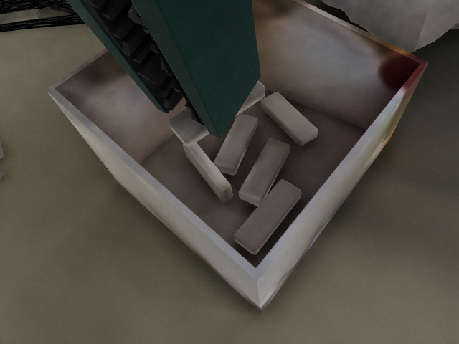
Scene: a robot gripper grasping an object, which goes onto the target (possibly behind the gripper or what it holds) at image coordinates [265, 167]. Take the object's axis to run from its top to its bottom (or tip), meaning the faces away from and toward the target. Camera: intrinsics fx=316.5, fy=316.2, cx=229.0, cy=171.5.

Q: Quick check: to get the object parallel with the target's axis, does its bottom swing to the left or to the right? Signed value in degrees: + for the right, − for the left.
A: -1.3
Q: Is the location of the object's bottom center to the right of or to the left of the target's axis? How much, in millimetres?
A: 15.1 mm left
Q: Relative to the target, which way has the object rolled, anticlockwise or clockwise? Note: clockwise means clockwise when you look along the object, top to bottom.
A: Clockwise
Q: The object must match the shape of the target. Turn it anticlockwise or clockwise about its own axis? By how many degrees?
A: 25.4° anticlockwise
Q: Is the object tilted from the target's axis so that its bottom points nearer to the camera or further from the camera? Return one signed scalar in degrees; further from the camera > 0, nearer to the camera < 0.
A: 1.8
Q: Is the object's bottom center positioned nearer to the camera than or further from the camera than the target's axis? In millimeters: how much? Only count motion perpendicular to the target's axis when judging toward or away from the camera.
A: 0.6 mm nearer
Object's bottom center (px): (219,113)
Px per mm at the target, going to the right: 2.3
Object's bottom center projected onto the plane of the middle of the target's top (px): (230,172)
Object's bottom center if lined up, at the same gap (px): (263,107)
